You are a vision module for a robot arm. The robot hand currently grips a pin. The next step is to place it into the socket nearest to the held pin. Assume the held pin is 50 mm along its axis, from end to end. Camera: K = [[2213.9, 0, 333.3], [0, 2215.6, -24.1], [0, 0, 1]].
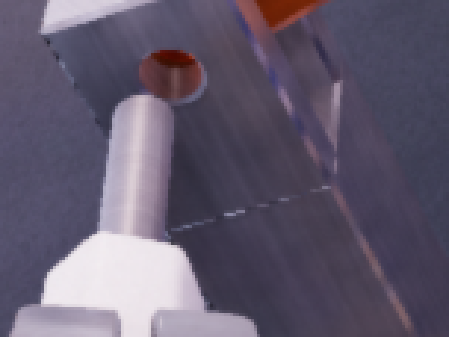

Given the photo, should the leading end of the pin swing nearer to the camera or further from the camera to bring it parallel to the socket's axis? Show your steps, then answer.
If it were straight, the pin would be seen about 42° from end-on
It's seen about 33° from end-on
Its back end leans 42 - 33 = 9° nearer to the camera, so its leading end points further from the camera
So: nearer
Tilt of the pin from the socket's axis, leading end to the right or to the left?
left
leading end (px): (144, 114)
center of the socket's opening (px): (170, 76)
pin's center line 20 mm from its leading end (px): (131, 235)
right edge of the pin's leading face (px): (174, 119)
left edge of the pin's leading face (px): (114, 110)
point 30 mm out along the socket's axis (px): (134, 289)
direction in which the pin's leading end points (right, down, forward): [-0.01, -0.50, 0.87]
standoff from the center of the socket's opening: 6.4 mm
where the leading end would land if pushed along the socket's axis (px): (152, 73)
